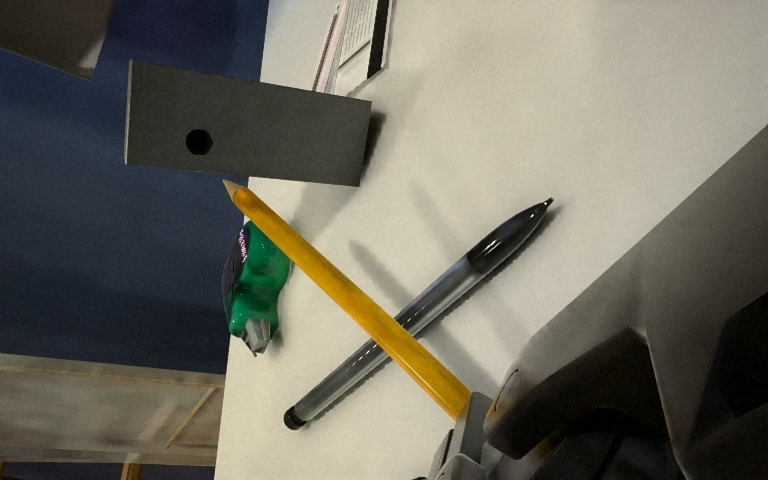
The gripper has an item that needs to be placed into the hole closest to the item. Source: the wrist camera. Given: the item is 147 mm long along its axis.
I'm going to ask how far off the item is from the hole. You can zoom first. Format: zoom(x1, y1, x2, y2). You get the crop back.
zoom(130, 90, 270, 230)
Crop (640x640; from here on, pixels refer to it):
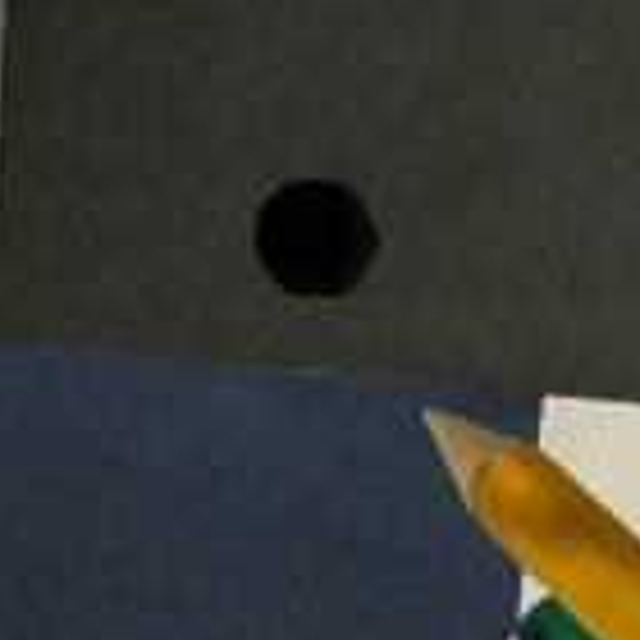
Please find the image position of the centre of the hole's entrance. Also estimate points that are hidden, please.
(317, 239)
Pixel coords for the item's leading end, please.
(429, 412)
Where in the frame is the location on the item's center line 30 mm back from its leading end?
(618, 588)
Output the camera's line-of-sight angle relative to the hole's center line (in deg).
9°
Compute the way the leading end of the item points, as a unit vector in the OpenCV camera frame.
[-0.62, -0.48, 0.62]
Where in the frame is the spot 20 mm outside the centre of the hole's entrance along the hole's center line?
(350, 266)
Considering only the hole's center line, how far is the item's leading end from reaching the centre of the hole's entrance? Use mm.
Can't tell exactly from nearly end-on: roughly 19 to 43 mm. A look from the side would help.
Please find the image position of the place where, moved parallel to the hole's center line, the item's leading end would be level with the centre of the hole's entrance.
(377, 359)
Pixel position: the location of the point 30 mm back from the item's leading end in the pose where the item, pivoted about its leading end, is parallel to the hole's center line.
(503, 486)
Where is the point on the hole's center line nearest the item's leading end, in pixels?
(364, 278)
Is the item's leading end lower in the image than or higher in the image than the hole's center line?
lower
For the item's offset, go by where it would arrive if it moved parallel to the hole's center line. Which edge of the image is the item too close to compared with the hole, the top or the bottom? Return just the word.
bottom
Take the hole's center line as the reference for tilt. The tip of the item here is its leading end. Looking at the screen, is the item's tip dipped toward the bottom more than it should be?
No
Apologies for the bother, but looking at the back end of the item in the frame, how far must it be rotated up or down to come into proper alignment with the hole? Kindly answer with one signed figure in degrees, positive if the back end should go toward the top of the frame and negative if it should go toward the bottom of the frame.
+16°
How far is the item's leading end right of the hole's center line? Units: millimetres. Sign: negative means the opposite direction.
4.0
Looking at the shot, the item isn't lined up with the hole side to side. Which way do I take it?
Left
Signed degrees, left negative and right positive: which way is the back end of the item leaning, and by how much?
+15°
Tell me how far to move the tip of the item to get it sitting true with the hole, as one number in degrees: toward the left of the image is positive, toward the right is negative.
-15°
